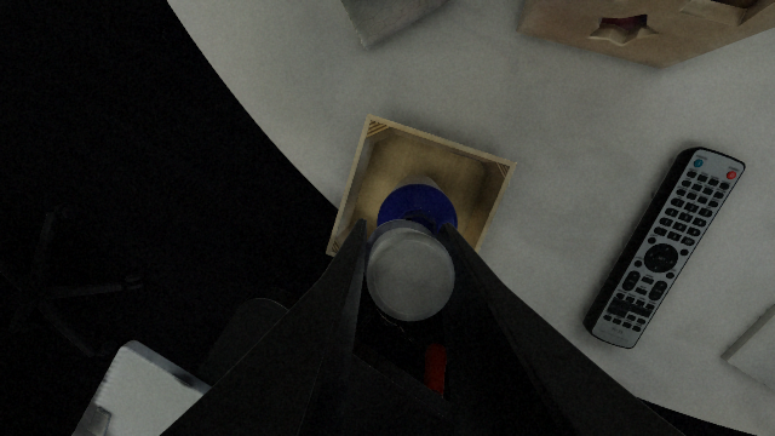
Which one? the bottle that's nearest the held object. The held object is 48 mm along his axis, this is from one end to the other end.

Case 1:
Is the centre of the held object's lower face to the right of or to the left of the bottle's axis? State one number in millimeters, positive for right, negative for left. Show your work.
Leading end at (399, 254), bottle at (416, 234)
Gap along the axis ≈ 37.6 mm
Pushed straight on, it lands at (403, 232)
Its miss has a component of 13.2 px left
Scale that way ≈ 1.86 px/mm
Offset = 13.2 / 1.86 = 7.1 mm
=> -7.1

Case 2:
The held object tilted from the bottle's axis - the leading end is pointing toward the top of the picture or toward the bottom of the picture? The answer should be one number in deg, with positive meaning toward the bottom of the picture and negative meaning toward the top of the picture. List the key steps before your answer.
Leading end at (399, 254)
30 mm back along its center line: (406, 266)
If it were straight, that would be at (393, 285)
The difference has a component of 18.1 px toward the top of the picture
At about 3.03 px/mm, that's 18.1 / 3.03 = 6.0 mm
Its rear end leans asin(6.0 / 30) = 12° that way, so its leading end points toward the bottom of the picture
=> 12

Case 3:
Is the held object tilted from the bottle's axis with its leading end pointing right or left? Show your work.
Leading end at (399, 254)
30 mm back along its center line: (406, 266)
If it were straight, that would be at (393, 285)
The difference has a component of 12.5 px right
At about 3.22 px/mm, that's 12.5 / 3.22 = 3.9 mm
Its rear end leans asin(3.9 / 30) = 7° that way, so its leading end points left
=> left

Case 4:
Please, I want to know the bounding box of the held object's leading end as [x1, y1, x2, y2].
[364, 219, 433, 289]

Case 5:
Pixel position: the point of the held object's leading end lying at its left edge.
(364, 254)

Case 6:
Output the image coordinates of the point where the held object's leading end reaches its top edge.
(399, 219)

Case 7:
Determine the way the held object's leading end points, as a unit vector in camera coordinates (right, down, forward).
[-0.03, 0.01, 1.00]
